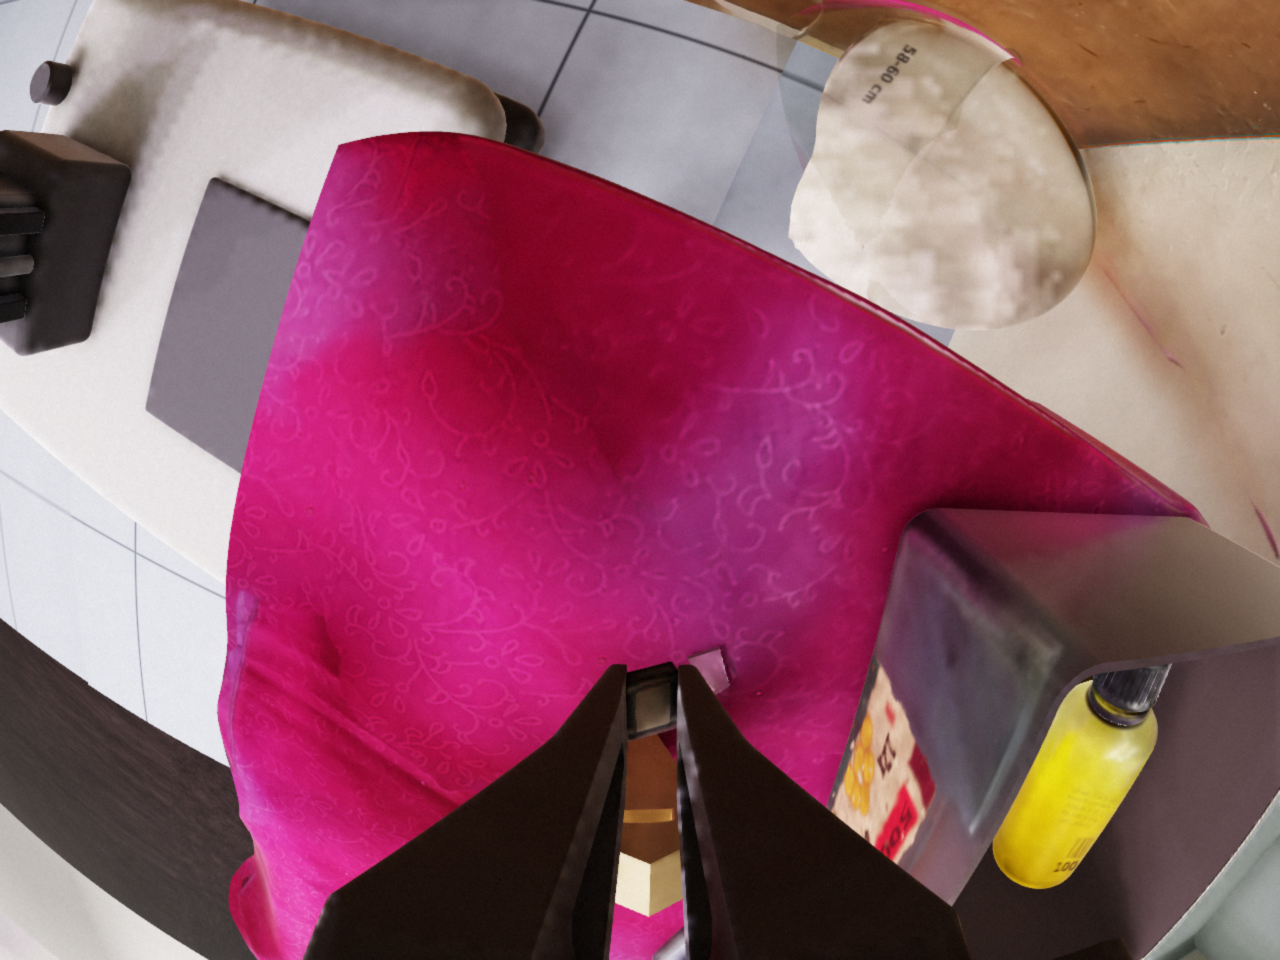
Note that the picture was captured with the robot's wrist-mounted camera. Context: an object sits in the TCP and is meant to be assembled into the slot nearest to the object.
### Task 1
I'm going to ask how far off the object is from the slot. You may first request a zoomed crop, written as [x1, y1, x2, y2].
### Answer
[470, 610, 750, 890]
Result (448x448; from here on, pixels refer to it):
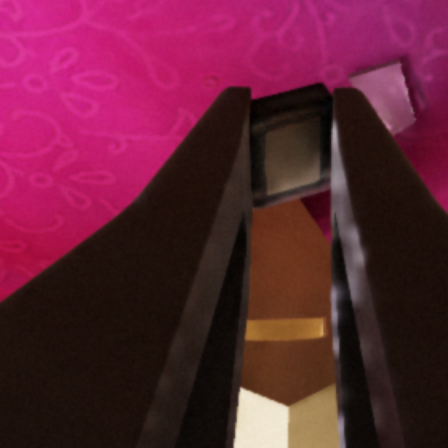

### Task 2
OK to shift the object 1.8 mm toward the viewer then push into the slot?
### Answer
No. That move goes the wrong way. Tilt the object's back end 4.2° away from the viewer, pivoting on its leading end. Twist it 18.3° clockwise, as seen from its back end. Move the object 1.8 mm away from the viewer. Then guide it straight in.

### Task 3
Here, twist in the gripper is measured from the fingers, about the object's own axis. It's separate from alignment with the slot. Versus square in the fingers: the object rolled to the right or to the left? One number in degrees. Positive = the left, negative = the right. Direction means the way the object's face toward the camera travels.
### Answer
-22.9

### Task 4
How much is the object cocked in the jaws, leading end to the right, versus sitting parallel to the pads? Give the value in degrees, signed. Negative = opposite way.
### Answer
0.0

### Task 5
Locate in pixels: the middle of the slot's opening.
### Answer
(282, 329)

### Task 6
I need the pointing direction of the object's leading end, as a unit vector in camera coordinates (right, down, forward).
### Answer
[0.01, 0.92, 0.39]

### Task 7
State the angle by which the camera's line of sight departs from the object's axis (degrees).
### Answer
43.7

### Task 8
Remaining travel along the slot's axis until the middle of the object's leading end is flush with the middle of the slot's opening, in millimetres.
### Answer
28.6 mm

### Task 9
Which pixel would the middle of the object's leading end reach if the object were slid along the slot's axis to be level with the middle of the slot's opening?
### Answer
(285, 339)

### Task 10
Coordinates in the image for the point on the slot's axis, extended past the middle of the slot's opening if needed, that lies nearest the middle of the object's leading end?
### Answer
(284, 184)

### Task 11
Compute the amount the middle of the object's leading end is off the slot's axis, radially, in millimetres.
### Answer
1.9
